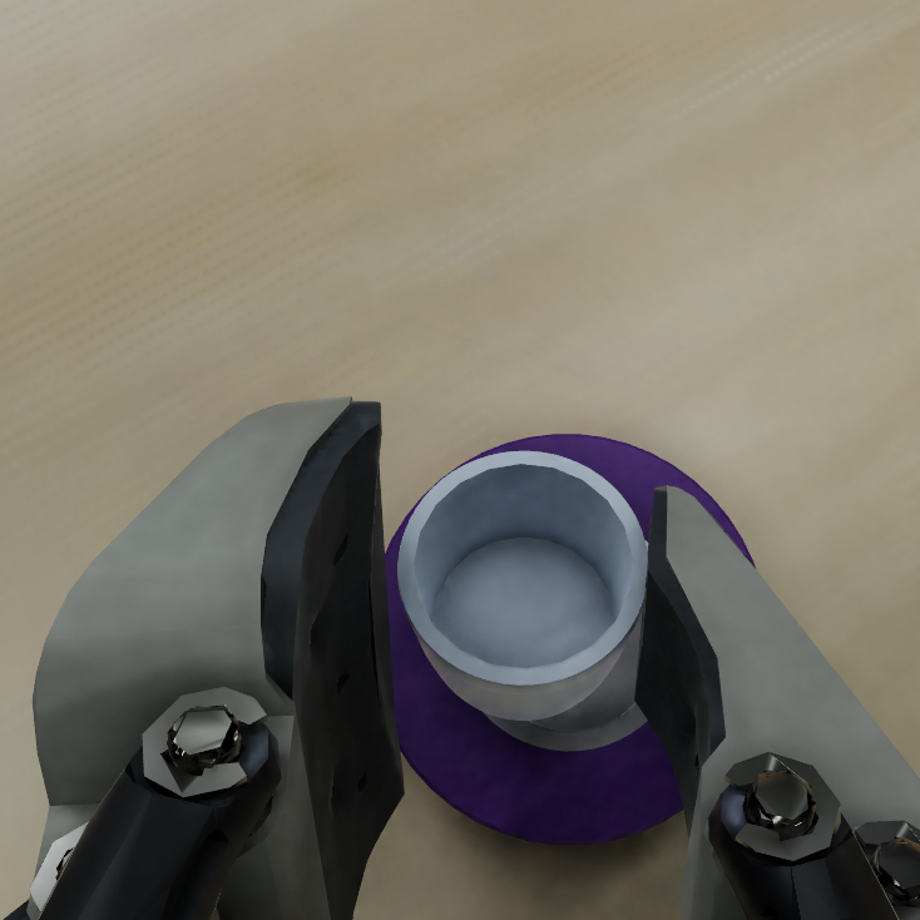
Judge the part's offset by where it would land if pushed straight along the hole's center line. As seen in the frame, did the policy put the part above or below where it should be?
Below
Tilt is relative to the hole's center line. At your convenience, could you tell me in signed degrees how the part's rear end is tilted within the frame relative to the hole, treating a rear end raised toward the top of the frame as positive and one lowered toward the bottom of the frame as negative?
+13°
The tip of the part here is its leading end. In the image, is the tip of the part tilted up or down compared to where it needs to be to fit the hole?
down
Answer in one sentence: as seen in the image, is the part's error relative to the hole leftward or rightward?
Its error is leftward.
